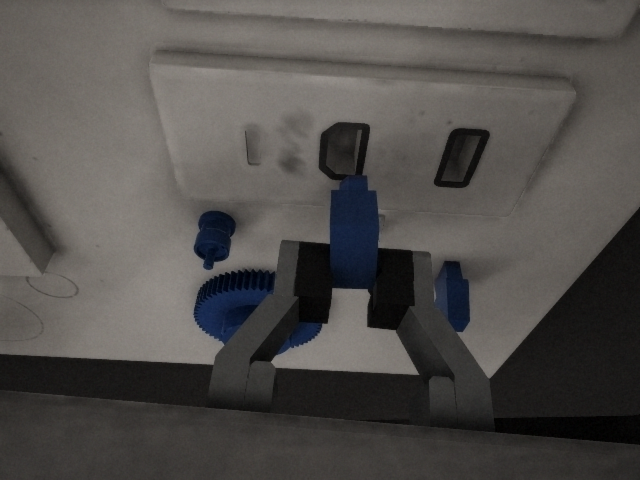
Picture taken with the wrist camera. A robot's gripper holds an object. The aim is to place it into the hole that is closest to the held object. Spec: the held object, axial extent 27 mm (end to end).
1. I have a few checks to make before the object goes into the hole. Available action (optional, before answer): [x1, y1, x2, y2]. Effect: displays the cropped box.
[240, 80, 490, 330]
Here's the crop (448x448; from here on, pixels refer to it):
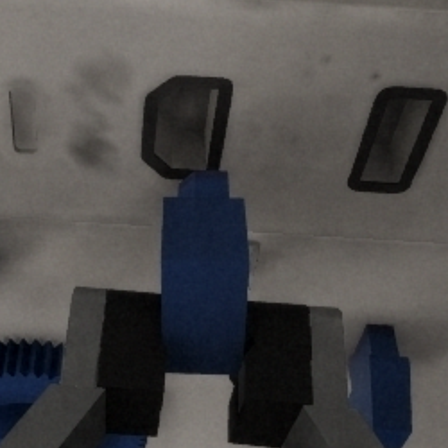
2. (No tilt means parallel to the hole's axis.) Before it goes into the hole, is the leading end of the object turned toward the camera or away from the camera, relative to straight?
away
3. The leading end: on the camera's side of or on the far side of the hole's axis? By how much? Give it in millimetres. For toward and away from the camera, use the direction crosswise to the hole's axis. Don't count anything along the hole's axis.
Far side, 6.2 mm
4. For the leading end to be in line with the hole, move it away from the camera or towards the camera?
Towards
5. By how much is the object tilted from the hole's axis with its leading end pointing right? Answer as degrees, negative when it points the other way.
+1
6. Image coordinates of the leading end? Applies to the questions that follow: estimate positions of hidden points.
[202, 216]
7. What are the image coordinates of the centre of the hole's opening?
[184, 131]
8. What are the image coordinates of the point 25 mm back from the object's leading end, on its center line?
[202, 312]
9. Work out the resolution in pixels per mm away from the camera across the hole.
4.5
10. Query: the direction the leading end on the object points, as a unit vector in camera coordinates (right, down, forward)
[0.05, -0.62, 0.79]
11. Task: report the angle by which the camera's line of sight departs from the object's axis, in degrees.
33°
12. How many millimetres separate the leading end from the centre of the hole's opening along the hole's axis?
14.5 mm
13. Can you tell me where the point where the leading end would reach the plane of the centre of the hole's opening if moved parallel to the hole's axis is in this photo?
[200, 158]
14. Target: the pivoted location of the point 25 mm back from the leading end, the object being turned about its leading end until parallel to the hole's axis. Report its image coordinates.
[204, 338]
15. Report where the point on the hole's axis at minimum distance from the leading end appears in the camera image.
[184, 190]
